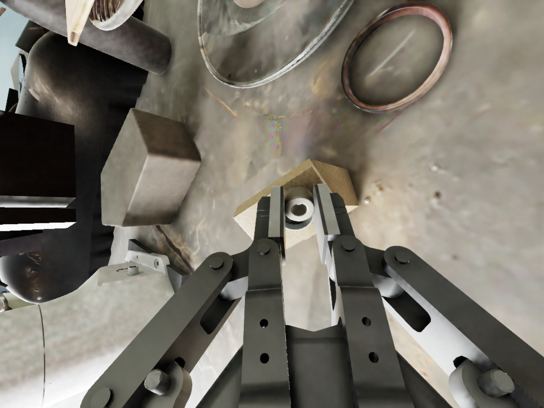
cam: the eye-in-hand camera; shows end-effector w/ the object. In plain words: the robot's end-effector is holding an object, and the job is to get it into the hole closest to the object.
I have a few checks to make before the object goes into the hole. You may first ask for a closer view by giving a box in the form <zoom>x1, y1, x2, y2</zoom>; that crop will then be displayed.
<zoom>240, 140, 350, 250</zoom>
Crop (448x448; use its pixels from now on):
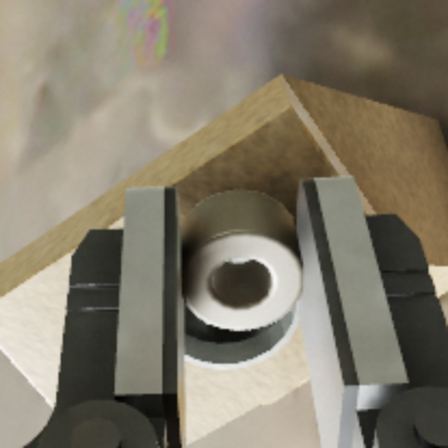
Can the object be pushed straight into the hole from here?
Not yet. Tilt the object's rear end 10.4° nearer to the camera, pivoting on its leading end. Move the object 2.5 mm to the left and 11.8 mm further from the camera. Then slide it straight in.
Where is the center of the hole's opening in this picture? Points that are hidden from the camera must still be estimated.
(224, 302)
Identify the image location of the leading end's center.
(237, 238)
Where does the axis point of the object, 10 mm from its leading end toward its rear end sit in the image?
(241, 280)
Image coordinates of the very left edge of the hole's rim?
(151, 306)
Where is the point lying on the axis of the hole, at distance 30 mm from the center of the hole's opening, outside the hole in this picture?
(229, 417)
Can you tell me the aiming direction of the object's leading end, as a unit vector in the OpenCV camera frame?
[0.03, -0.59, 0.81]
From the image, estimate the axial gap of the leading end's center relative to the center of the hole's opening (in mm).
2.9 mm
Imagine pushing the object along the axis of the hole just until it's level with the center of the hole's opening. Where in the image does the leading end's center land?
(236, 230)
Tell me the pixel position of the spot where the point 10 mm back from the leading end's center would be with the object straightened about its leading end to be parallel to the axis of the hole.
(240, 269)
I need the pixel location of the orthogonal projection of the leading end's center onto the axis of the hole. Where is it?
(224, 311)
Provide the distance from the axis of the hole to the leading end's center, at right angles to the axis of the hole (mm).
12.0 mm
